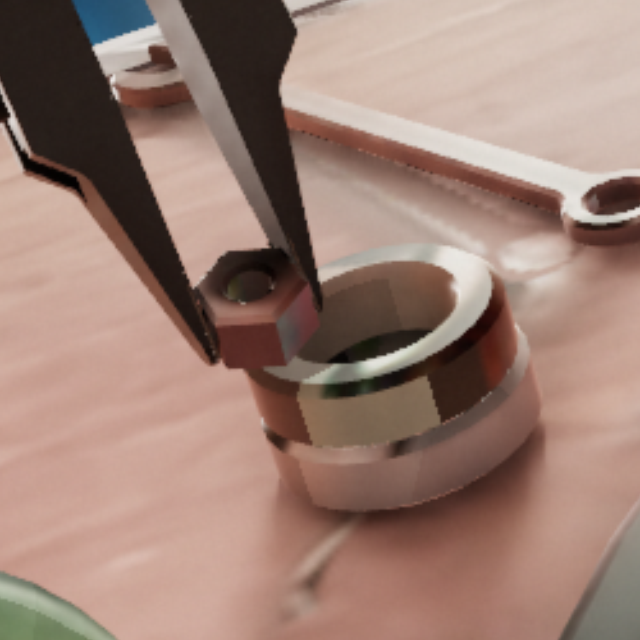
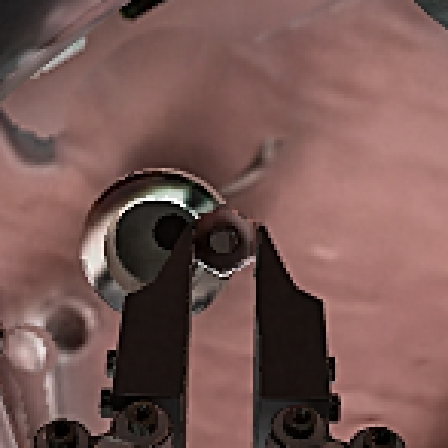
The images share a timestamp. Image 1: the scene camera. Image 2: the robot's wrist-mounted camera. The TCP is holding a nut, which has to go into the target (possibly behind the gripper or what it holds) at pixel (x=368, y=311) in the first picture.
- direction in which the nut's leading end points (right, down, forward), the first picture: [0.17, 0.67, 0.72]
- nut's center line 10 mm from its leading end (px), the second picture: (223, 239)
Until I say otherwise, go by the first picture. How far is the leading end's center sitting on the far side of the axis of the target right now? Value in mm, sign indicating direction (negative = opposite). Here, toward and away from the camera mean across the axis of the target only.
-6.7
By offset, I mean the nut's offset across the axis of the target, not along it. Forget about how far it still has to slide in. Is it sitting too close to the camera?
Yes
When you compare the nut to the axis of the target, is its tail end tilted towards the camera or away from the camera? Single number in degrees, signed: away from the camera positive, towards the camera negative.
-16
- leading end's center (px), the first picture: (262, 333)
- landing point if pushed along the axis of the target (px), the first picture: (273, 366)
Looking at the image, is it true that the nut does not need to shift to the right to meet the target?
No
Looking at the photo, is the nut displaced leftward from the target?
Yes
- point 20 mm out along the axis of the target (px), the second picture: (147, 266)
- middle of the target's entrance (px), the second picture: (157, 249)
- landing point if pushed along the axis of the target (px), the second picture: (223, 240)
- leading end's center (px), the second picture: (223, 244)
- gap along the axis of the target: 5.4 mm
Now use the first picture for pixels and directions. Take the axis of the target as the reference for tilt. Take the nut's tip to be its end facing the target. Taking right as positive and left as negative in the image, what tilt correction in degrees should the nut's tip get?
3°
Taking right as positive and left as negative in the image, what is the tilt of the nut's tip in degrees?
-3°
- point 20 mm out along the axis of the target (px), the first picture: (331, 187)
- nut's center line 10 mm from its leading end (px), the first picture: (248, 282)
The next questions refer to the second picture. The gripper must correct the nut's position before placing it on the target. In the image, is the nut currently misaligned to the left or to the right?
To the right
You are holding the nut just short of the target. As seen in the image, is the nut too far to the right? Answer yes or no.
Yes
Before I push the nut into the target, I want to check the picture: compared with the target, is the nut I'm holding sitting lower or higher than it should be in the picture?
higher
